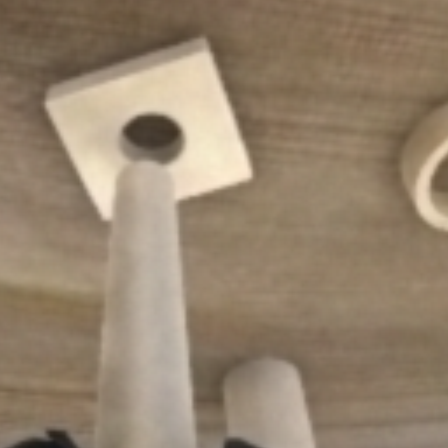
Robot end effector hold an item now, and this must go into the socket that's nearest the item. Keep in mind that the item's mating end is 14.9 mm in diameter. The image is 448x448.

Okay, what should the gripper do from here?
Swing the item's back end 10° to the far side, pivoting on its leading end. Shift the item 2 mm right and 2 mm to the near side. Then guide it straight in.
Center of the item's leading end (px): (144, 186)
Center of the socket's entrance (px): (151, 141)
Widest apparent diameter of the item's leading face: 59 px
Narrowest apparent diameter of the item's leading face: 52 px
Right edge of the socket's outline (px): (184, 141)
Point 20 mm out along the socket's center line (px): (152, 185)
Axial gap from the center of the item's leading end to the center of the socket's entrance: 17 mm
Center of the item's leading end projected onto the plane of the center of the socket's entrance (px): (144, 147)
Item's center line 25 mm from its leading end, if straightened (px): (144, 253)
